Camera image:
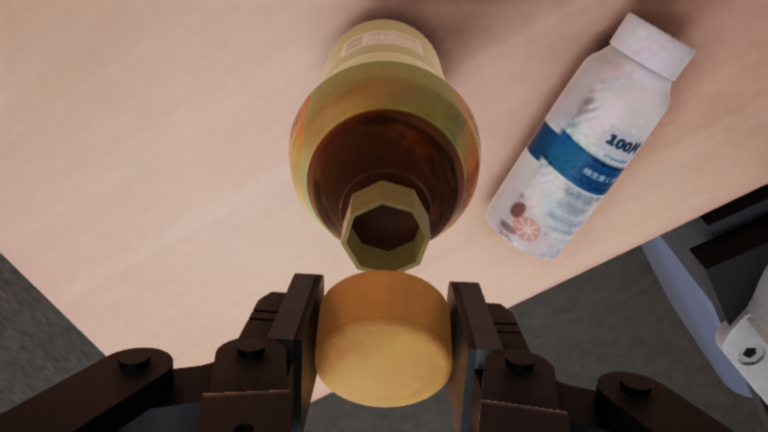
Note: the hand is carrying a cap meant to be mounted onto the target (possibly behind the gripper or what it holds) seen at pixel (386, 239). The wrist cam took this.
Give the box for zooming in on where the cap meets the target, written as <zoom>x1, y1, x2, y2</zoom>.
<zoom>230, 180, 480, 430</zoom>
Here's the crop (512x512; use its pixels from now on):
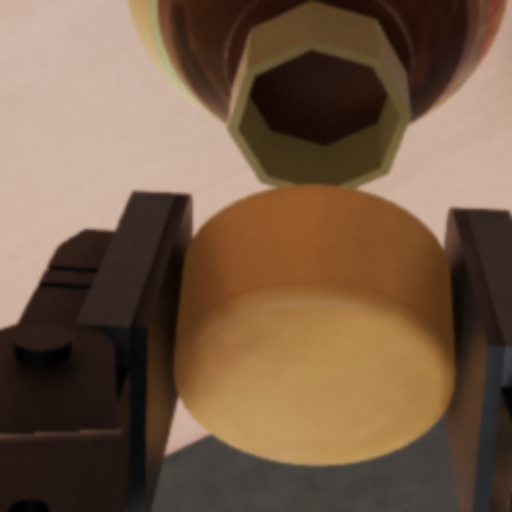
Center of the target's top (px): (319, 122)
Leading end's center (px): (316, 273)
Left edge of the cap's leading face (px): (182, 270)
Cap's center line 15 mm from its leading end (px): (312, 379)
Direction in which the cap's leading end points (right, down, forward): [0.02, -0.64, 0.76]
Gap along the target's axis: 35.3 mm
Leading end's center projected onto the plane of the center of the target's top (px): (317, 123)
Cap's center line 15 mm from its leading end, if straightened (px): (315, 357)
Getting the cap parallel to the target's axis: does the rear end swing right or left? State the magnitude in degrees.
Right, 1 degree
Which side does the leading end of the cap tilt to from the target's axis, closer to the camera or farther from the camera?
Closer
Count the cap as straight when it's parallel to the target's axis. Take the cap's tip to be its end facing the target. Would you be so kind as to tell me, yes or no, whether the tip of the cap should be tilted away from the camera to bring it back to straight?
Yes
